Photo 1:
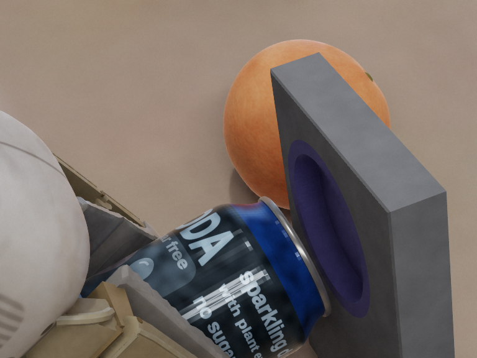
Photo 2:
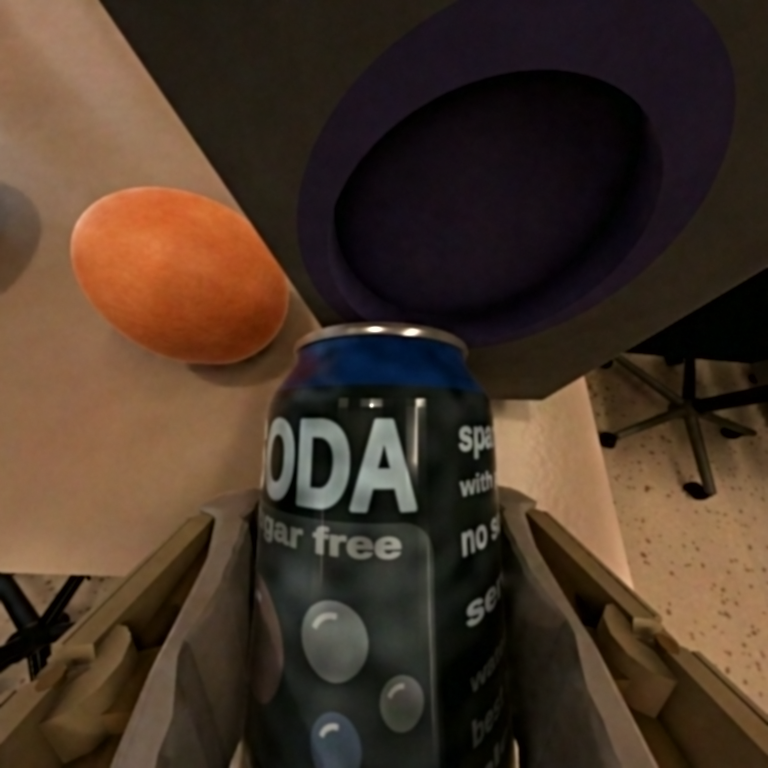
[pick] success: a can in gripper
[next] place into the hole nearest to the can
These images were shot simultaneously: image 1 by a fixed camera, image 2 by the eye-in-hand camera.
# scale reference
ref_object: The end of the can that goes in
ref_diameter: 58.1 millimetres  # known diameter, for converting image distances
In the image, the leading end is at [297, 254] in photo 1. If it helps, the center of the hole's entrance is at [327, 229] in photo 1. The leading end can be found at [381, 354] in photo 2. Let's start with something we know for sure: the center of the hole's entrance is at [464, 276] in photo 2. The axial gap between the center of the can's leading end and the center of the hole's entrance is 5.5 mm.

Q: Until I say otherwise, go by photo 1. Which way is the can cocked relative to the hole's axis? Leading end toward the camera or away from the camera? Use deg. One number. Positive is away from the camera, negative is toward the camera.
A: -6
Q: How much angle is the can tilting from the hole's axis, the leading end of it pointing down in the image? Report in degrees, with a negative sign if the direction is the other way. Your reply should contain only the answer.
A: -9
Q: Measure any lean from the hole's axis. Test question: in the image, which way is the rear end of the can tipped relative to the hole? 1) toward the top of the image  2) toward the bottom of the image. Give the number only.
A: 2
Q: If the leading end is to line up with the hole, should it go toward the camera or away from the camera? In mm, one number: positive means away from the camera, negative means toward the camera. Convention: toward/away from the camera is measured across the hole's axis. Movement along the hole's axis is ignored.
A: -35
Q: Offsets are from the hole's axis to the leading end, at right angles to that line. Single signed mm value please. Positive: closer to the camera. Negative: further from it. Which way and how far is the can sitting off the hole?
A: -35
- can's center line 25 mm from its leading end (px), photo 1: [243, 284]
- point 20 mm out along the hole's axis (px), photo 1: [278, 247]
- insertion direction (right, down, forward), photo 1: [0.92, -0.33, 0.22]
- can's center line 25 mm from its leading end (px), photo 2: [380, 431]
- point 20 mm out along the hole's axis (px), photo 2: [469, 357]
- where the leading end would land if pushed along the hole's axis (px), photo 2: [382, 340]
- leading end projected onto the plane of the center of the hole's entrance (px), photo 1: [310, 249]
